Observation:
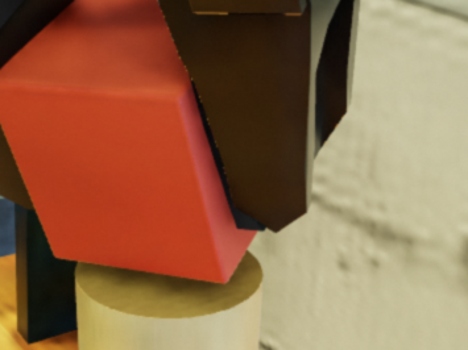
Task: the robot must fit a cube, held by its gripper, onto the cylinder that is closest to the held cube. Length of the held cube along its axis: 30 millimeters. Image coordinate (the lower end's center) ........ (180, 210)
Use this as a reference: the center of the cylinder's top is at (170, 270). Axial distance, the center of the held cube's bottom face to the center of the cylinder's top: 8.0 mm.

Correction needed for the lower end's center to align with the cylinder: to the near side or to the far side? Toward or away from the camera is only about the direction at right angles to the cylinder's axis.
Near side

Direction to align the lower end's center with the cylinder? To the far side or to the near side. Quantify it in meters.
0.0048 m to the near side

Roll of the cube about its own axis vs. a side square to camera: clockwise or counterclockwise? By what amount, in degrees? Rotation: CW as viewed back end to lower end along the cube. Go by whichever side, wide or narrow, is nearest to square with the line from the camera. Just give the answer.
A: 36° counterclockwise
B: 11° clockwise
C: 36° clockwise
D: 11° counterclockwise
C

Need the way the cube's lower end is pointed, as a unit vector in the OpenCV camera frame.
[0.14, 0.73, 0.67]

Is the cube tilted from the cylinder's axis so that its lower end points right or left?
Right

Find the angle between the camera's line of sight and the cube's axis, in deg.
54

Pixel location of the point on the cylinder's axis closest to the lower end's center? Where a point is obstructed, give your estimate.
(170, 224)

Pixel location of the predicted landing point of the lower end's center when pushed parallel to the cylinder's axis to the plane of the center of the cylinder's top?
(180, 256)

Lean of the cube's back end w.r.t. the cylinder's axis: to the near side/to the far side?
Near side

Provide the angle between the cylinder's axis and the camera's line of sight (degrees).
61

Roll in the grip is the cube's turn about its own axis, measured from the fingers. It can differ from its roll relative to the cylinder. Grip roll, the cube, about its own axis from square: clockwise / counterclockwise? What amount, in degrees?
3° clockwise
